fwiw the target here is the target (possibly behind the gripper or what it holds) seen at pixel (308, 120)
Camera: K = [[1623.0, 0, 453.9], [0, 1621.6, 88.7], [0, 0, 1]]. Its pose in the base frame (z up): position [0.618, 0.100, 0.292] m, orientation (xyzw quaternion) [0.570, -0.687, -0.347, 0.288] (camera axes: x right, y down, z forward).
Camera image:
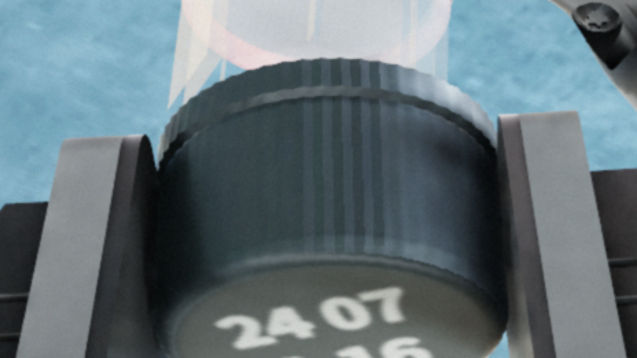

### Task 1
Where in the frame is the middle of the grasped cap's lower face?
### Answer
(330, 156)

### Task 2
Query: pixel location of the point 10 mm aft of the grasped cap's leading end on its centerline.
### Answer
(331, 252)

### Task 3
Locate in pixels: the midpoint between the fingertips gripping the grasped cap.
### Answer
(330, 248)

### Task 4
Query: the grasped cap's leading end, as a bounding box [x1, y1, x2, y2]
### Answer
[157, 56, 499, 240]

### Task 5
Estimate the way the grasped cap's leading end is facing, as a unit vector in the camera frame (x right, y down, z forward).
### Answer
[-0.06, -0.82, 0.57]

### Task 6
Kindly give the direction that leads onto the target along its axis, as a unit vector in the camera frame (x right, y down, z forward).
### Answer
[0.00, -0.81, 0.59]

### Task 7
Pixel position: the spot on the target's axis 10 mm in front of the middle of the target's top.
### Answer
(302, 211)

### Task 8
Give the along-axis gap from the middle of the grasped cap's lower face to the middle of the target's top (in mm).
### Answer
4.1 mm

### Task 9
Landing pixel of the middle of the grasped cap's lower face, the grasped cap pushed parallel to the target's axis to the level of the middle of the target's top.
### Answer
(332, 119)

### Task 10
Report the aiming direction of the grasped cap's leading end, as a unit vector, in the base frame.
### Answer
[0.04, 0.05, -1.00]

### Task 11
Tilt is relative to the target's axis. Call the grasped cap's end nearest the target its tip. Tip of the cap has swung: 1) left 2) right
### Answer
1

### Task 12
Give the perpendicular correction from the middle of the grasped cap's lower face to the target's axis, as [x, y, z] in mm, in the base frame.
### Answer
[0.3, 2.2, 0.0]

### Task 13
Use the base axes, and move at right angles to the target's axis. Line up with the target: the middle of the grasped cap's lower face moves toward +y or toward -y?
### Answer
+y

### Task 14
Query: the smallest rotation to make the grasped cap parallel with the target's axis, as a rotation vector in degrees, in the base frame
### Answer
[-3, 2, 0]

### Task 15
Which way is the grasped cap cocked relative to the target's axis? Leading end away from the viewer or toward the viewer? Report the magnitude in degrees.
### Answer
toward, 1 degree

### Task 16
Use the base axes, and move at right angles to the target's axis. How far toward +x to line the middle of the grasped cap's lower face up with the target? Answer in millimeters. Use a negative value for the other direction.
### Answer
0.3

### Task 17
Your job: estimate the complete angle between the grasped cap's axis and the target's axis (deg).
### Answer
4 degrees
